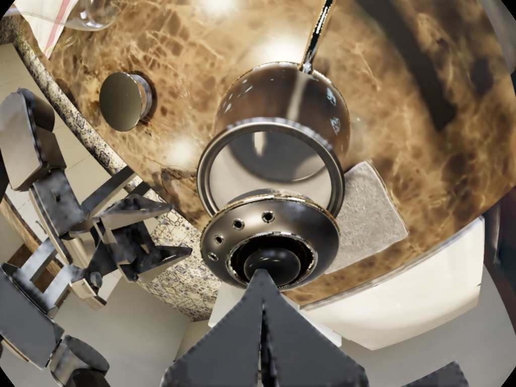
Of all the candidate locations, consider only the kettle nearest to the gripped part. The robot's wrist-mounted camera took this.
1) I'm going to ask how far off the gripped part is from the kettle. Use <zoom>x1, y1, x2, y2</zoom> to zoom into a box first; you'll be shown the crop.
<zoom>150, 77, 460, 387</zoom>
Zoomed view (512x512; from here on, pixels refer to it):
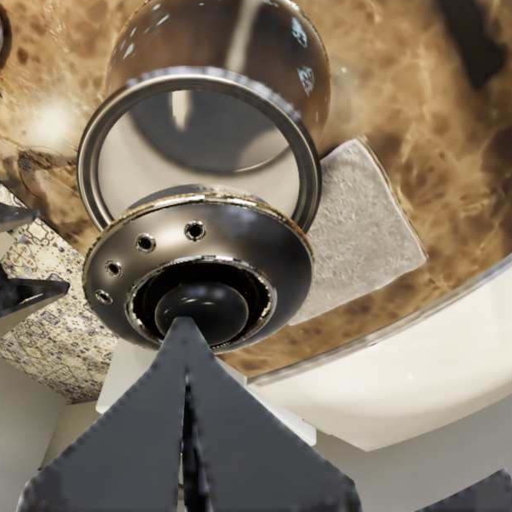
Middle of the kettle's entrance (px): (194, 197)
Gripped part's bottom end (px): (198, 264)
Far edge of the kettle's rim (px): (179, 276)
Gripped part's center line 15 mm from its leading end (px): (200, 295)
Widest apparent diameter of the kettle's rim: 230 px
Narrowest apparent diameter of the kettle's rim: 193 px
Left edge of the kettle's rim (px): (82, 175)
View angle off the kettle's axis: 34°
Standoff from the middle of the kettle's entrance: 12.2 mm
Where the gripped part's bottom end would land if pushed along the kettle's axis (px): (201, 242)

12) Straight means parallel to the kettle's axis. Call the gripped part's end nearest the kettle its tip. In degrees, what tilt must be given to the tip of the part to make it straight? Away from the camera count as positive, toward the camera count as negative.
-2°

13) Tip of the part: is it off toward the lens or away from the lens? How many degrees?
Away from the lens, 2°

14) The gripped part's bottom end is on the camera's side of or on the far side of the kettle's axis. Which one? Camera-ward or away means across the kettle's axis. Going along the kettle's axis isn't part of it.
Far side

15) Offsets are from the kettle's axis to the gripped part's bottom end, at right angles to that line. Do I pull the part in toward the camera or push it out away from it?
Pull it in toward the camera, 20.5 mm.

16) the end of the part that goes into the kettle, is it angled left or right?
left
